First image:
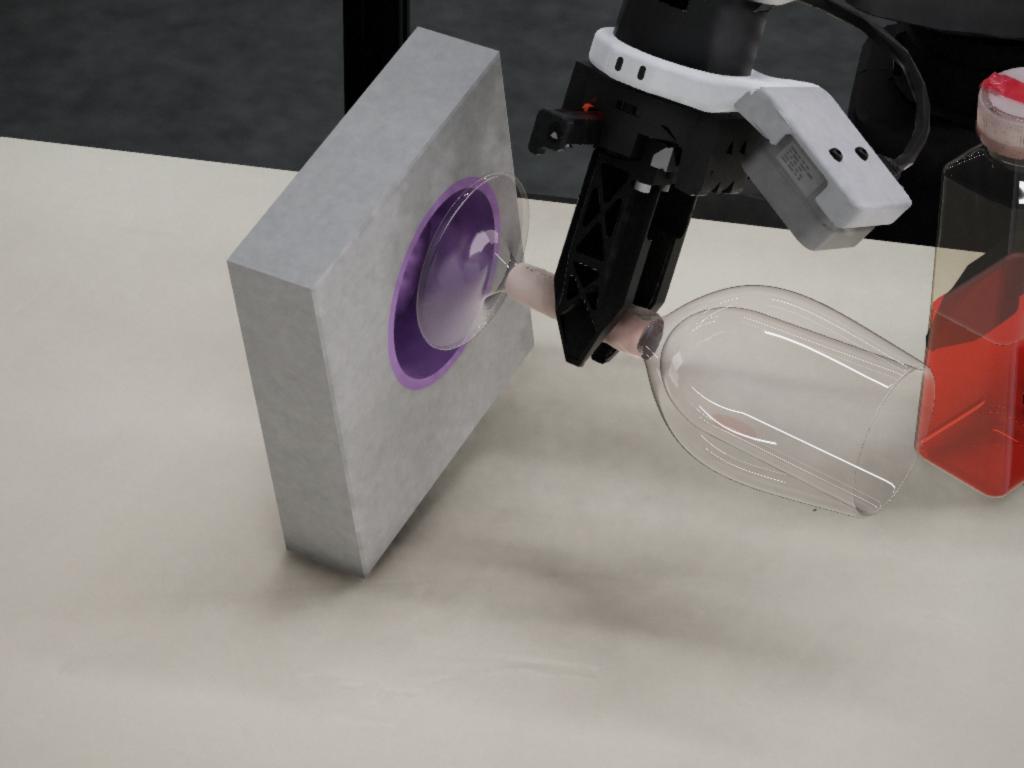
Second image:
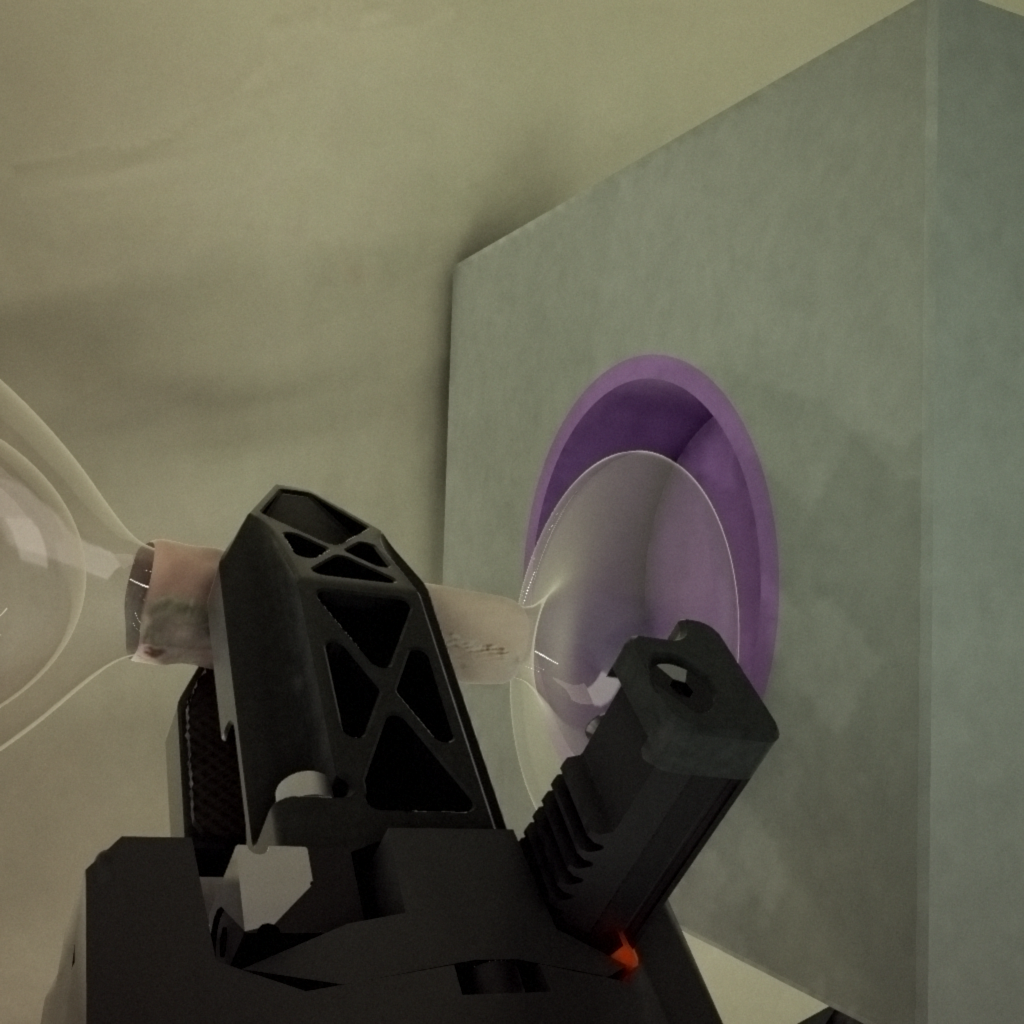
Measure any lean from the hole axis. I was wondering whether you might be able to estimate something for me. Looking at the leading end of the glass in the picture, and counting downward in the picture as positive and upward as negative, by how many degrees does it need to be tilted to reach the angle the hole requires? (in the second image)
-5°
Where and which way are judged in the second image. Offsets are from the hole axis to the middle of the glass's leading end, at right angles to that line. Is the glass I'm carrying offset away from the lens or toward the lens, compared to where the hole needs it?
It's offset toward the lens.
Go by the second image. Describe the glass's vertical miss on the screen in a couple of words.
Too far down
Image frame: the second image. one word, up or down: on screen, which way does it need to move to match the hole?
up
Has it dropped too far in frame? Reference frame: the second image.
Yes
